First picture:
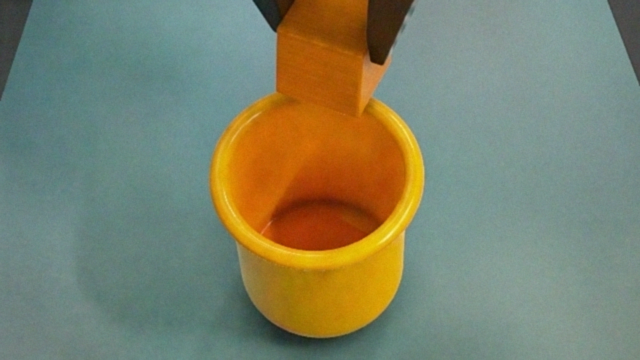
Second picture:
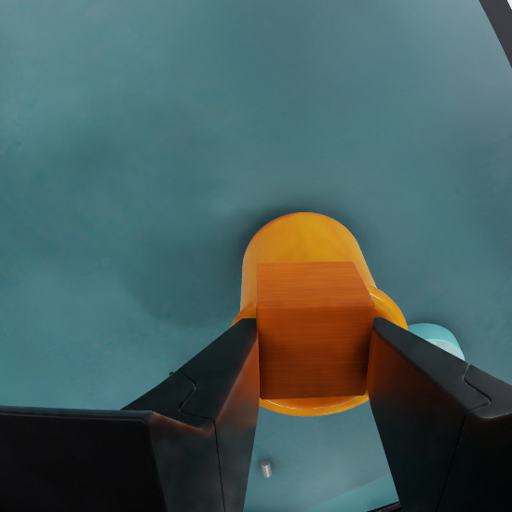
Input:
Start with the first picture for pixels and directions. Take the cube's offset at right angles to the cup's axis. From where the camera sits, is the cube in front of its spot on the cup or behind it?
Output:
behind
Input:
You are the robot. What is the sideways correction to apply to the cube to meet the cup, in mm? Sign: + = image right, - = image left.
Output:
-6 mm
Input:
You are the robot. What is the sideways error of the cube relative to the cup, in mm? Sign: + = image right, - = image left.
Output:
+6 mm
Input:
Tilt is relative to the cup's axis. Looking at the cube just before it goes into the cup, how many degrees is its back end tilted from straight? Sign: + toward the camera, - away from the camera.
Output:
-10.3°
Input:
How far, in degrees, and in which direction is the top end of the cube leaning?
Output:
4.0° to the right
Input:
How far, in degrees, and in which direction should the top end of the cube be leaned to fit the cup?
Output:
4.0° to the left
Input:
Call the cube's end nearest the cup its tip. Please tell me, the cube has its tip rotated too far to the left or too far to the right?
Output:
Too far to the left.
